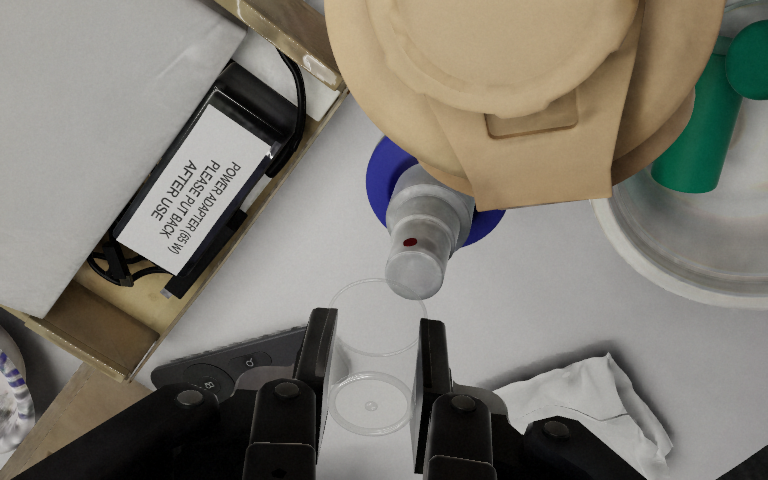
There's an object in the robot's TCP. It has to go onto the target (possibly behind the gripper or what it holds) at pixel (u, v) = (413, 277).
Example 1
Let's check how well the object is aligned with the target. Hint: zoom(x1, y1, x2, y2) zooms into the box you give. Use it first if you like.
zoom(280, 230, 500, 450)
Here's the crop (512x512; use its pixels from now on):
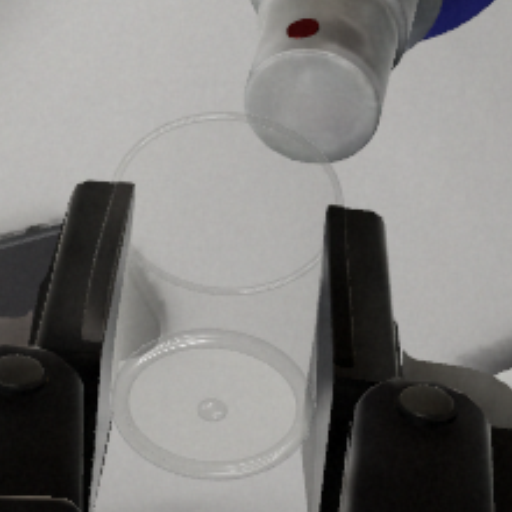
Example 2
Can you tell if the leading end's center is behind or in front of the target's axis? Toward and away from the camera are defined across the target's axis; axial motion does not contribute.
Behind
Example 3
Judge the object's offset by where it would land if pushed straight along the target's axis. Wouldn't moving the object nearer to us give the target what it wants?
Yes
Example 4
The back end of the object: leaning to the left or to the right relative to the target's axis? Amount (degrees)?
8 deg right
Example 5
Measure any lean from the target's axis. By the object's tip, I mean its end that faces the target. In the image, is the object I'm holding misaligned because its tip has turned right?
No
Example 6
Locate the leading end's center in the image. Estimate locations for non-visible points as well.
(226, 204)
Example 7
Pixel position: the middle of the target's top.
(310, 109)
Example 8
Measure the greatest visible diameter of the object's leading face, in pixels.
234
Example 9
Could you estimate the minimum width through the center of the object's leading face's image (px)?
181
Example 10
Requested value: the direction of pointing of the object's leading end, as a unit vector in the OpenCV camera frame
[0.04, -0.55, 0.83]
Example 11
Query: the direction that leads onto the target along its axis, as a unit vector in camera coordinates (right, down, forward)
[0.18, -0.53, 0.83]
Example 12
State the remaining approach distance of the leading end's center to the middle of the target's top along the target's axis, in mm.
18.4 mm
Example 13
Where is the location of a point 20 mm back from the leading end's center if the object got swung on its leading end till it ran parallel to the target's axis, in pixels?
(191, 318)
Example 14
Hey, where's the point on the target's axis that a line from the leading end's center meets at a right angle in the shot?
(287, 200)
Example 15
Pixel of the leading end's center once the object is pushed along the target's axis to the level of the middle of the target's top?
(254, 114)
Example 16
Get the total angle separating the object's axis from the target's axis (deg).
8
